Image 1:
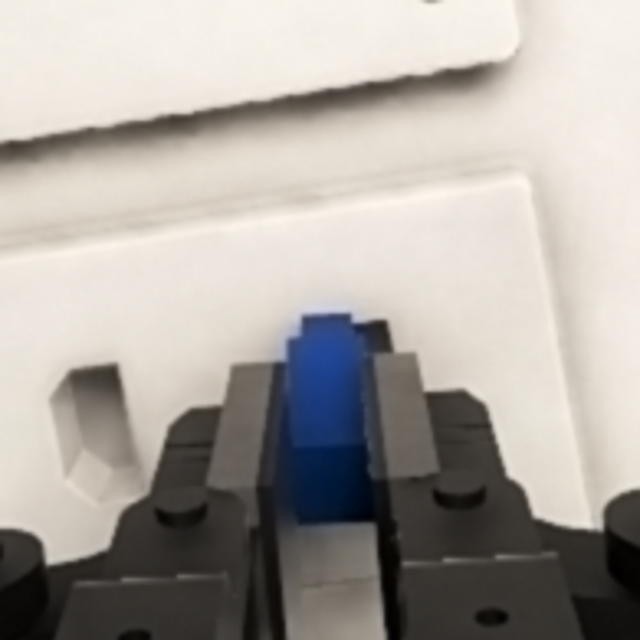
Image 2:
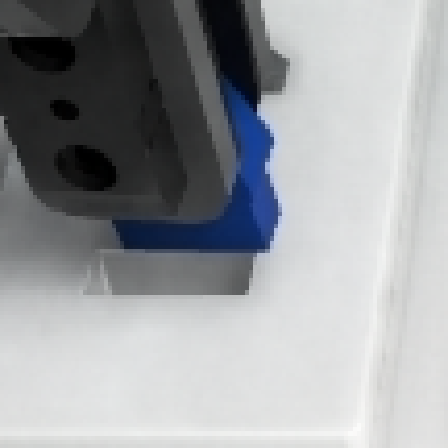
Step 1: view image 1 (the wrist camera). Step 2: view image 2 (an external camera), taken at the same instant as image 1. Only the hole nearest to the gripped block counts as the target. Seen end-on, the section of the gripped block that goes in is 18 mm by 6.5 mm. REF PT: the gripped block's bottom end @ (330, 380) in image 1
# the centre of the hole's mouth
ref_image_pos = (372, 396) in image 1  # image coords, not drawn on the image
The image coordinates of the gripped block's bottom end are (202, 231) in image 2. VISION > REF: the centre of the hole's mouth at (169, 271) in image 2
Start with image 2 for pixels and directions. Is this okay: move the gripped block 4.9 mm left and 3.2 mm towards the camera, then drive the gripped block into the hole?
Not yet. Tilt the gripped block's tail end 6° right, pivoting on its leading end. Turn it 7° counterclockwise, as seen from its tail end. Then make that move, and push it straight in.

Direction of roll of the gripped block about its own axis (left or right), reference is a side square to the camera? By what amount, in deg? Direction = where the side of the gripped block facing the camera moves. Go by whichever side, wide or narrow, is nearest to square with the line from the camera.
31° left
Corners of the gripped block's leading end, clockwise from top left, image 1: (300, 315), (351, 312), (360, 444), (310, 446)
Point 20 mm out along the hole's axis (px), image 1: (366, 461)
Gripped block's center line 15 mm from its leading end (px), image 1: (331, 437)
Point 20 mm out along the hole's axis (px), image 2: (133, 138)
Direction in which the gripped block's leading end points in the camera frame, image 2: [0.20, 0.61, 0.77]
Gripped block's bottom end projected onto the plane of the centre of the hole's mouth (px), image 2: (205, 243)
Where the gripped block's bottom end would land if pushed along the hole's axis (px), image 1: (331, 374)
